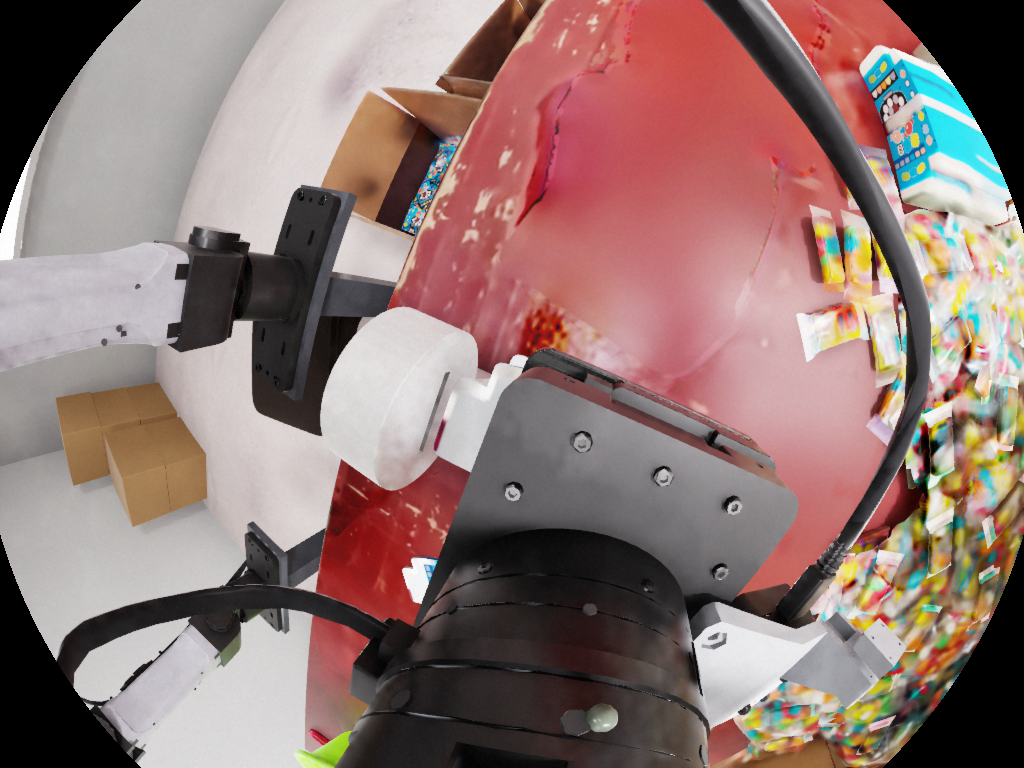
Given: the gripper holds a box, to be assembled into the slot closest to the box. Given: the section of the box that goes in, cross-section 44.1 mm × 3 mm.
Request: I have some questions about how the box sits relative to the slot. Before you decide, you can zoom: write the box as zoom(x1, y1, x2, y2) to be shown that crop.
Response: zoom(370, 330, 560, 520)
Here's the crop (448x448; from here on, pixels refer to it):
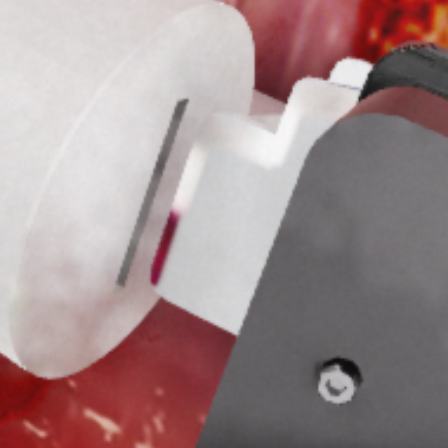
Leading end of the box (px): [175, 199]
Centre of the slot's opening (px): [148, 199]
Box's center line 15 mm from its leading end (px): [239, 230]
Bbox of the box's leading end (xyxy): [146, 110, 208, 282]
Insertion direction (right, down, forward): [-0.88, -0.42, 0.23]
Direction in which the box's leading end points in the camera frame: [-0.91, -0.40, 0.13]
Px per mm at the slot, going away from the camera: 1.8
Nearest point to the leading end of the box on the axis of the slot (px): [169, 211]
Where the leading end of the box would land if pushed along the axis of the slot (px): [154, 188]
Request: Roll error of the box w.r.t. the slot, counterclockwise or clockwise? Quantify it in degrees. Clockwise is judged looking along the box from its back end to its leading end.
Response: Counterclockwise, 2°
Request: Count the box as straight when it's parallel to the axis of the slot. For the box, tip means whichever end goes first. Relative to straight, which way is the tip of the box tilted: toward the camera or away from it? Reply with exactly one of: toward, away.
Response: toward
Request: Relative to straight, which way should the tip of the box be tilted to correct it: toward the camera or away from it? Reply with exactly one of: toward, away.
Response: away
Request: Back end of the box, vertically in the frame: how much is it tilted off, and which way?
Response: 3°, up
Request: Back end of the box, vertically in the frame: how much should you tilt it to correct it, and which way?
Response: 3°, down
